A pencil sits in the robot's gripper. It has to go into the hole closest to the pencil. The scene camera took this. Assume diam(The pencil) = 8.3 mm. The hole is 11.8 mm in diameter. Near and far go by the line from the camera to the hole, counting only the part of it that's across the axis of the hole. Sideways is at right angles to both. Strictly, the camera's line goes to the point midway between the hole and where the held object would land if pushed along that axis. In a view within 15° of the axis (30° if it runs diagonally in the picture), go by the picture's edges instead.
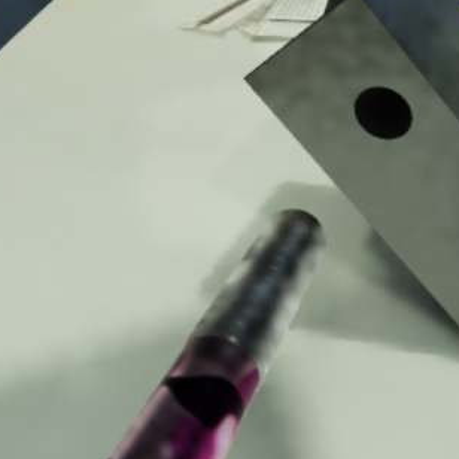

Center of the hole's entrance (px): (382, 113)
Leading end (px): (298, 231)
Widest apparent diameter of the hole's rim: 61 px
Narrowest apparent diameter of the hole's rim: 49 px
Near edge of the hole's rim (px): (396, 91)

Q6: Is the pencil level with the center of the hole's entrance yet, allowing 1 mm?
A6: No
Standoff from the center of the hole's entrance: 32.5 mm
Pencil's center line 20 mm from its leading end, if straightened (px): (195, 395)

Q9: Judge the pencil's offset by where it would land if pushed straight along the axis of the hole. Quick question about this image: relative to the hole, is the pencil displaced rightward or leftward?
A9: It's displaced leftward.

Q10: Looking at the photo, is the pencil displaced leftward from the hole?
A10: Yes

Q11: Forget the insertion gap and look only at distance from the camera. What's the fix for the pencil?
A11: Move it away from the camera.

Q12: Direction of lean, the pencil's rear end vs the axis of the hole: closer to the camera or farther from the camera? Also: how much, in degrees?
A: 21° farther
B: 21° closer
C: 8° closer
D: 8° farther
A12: C

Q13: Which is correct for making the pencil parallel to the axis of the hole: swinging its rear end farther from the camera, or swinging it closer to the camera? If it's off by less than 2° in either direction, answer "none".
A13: Farther

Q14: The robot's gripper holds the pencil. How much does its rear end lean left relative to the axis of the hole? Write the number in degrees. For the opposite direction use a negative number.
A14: -2
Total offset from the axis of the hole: 1.9 mm
